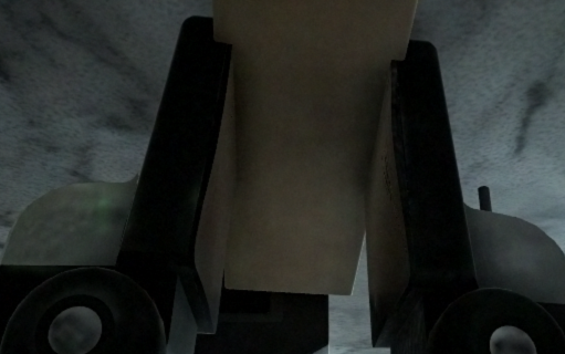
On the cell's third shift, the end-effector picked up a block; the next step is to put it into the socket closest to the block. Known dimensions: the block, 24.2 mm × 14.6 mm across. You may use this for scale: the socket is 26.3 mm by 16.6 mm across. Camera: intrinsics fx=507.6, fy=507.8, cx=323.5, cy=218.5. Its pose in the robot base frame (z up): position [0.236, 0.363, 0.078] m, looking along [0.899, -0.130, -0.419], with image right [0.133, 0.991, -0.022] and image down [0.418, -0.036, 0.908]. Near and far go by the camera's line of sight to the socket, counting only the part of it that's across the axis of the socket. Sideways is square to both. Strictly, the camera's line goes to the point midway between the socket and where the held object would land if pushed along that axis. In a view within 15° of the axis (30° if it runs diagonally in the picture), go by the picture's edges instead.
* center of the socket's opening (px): (211, 276)
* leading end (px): (290, 264)
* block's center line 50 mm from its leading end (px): (312, 14)
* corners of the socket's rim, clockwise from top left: (158, 241), (272, 241), (269, 313), (147, 313)
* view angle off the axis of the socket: 23 degrees
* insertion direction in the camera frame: [0.01, 0.42, 0.91]
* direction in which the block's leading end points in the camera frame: [-0.10, 0.73, 0.68]
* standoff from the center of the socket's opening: 10.8 mm
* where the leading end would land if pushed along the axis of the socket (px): (294, 281)
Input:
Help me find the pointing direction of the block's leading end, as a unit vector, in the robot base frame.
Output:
[0.90, -0.22, 0.38]
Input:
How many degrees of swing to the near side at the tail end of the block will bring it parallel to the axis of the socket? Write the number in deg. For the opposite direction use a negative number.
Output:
17
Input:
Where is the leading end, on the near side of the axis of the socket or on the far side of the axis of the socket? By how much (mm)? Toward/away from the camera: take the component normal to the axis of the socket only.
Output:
near side, 9.2 mm
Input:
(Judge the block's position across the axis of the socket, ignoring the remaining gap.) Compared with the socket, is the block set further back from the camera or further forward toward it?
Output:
Further forward
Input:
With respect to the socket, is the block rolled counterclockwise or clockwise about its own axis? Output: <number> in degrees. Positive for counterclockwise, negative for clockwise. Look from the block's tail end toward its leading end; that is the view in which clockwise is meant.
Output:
0
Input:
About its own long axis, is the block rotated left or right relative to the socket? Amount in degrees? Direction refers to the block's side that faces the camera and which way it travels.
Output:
0 degrees
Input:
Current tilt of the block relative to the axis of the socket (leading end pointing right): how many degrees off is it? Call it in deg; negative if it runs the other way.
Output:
-16
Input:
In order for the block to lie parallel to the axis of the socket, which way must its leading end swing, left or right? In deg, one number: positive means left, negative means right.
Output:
-16
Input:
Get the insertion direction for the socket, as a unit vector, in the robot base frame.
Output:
[0.99, -0.12, 0.00]
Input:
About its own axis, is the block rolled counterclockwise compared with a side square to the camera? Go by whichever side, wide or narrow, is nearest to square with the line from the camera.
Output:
yes
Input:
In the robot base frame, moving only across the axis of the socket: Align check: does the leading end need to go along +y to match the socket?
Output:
no
